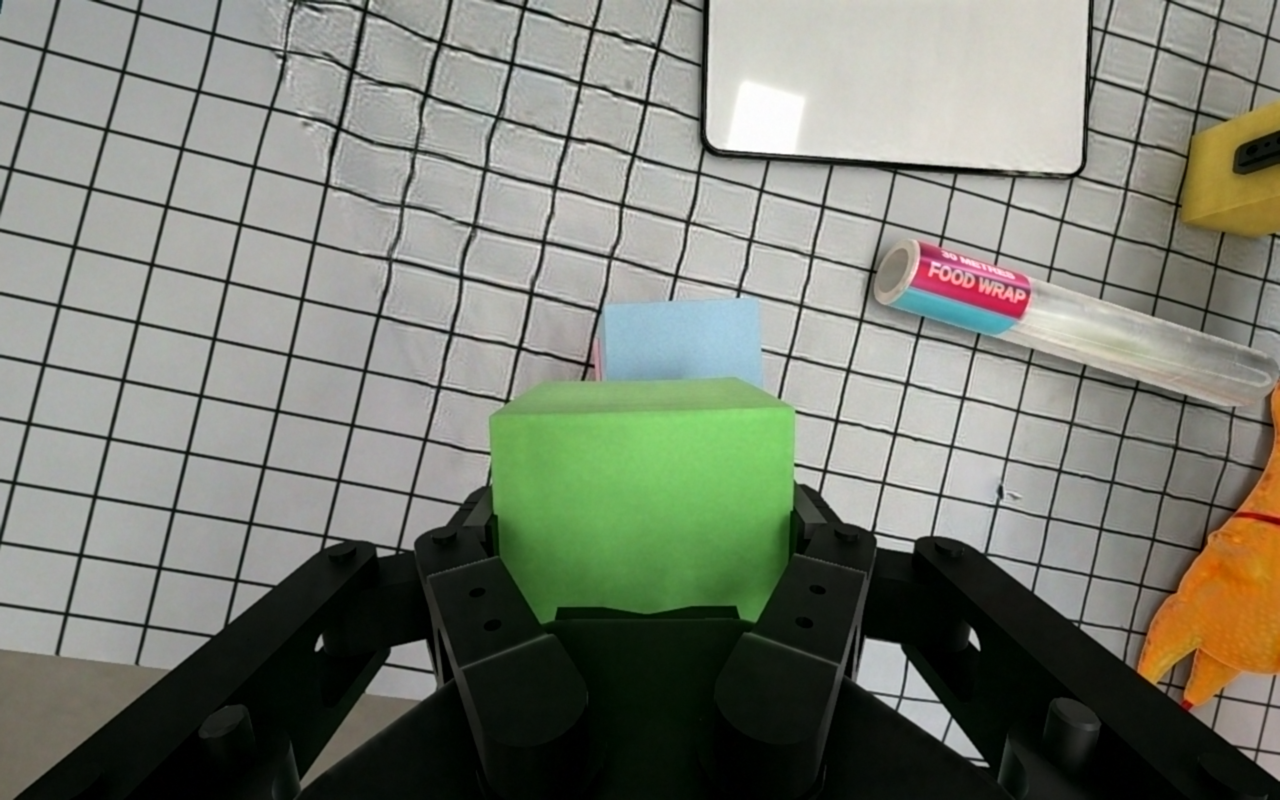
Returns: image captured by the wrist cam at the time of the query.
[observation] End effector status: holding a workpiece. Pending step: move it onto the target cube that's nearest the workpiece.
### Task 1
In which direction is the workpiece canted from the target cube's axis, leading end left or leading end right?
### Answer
right

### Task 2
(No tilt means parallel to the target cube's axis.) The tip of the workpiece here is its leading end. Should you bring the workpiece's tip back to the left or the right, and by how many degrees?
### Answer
The left, 6°

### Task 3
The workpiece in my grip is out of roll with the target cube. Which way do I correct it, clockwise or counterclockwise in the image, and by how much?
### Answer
Counterclockwise, by 2°.

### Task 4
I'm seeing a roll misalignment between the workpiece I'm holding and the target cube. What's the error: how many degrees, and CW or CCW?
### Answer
2° CW

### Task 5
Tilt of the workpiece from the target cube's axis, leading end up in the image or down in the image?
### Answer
up

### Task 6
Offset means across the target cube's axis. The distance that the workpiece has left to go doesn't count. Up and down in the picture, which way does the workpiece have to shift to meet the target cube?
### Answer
Up

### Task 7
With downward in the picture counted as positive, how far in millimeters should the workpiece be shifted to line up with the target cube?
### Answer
-34.1 mm

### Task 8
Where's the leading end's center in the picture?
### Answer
(641, 470)

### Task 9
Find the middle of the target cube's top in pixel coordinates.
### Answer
(686, 381)

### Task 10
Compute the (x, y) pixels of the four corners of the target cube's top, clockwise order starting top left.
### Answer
(601, 303), (759, 295), (768, 455), (612, 468)

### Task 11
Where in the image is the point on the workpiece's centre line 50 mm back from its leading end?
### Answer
(644, 521)

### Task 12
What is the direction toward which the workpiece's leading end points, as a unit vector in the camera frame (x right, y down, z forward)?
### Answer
[-0.02, -0.15, 0.99]

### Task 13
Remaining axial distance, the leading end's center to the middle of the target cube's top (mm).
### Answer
Unclear from nearly end-on: roughly 12 to 36 mm. A look from the side would settle it.

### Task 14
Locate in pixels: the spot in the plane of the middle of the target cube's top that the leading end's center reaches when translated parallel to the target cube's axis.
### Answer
(633, 458)

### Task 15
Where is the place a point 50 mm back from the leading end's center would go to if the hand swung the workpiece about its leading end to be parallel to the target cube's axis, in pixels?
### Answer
(661, 500)

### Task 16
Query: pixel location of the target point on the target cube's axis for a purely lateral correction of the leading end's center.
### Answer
(703, 380)
